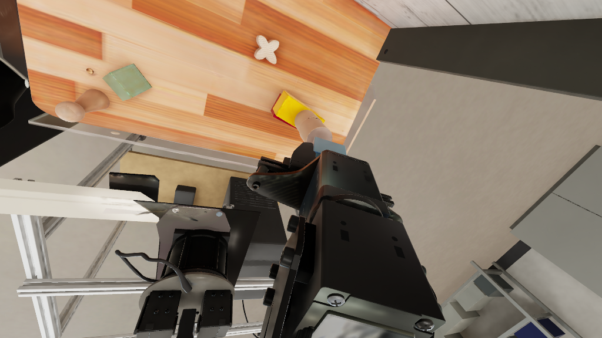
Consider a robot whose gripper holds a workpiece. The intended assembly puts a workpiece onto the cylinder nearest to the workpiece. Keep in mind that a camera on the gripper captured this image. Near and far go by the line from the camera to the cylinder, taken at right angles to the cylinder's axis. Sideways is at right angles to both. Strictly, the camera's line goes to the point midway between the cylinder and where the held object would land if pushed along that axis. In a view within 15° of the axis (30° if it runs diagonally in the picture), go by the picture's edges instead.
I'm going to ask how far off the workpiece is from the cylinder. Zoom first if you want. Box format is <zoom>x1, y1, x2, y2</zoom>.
<zoom>280, 120, 380, 220</zoom>
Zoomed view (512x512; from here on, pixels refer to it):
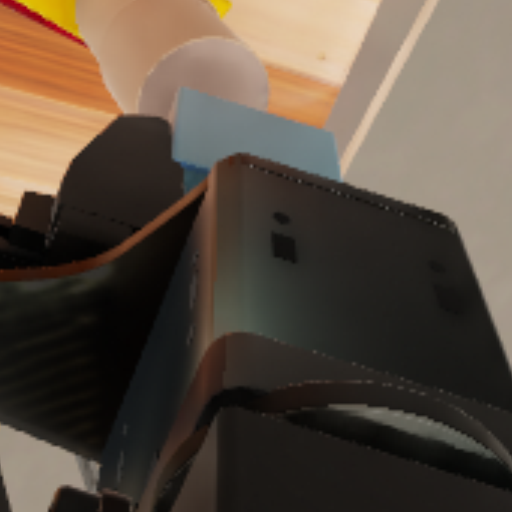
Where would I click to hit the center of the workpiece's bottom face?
(228,178)
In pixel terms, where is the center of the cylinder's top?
(204,104)
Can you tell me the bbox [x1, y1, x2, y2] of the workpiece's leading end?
[129, 82, 335, 266]
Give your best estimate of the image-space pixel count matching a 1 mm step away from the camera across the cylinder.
4.2
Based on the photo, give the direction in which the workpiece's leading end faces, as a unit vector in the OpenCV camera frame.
[0.10, -0.53, 0.84]
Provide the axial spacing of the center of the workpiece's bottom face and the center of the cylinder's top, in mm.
28.6 mm
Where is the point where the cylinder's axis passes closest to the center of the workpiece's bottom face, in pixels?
(255,167)
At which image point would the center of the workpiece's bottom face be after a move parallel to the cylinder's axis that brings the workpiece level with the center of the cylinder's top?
(180,115)
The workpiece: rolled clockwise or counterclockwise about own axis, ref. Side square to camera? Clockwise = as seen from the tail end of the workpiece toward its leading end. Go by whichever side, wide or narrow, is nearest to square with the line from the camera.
Clockwise
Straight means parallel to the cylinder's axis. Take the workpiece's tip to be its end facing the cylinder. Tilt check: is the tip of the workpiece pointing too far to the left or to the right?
right
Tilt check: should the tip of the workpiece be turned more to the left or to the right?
left
